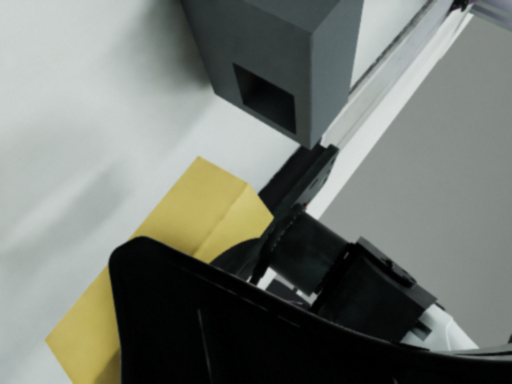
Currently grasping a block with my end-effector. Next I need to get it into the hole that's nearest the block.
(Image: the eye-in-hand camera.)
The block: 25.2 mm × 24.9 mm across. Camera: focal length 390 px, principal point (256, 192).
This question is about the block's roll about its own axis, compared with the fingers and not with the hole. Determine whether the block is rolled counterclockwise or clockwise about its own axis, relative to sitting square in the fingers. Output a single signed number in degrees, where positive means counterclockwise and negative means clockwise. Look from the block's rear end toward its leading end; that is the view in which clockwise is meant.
+12
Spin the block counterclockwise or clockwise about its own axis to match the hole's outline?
clockwise
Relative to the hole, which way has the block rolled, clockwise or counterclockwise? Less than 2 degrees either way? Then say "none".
counterclockwise
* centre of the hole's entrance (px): (265, 100)
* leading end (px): (237, 186)
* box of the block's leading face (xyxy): [198, 154, 275, 217]
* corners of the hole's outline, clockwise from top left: (231, 61), (294, 95), (296, 135), (243, 104)
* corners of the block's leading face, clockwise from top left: (198, 154), (249, 182), (275, 217), (227, 189)
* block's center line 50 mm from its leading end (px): (143, 305)
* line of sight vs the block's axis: 79 degrees
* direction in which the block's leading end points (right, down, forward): [0.60, -0.77, 0.21]
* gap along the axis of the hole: 3.2 cm
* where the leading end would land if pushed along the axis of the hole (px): (289, 121)
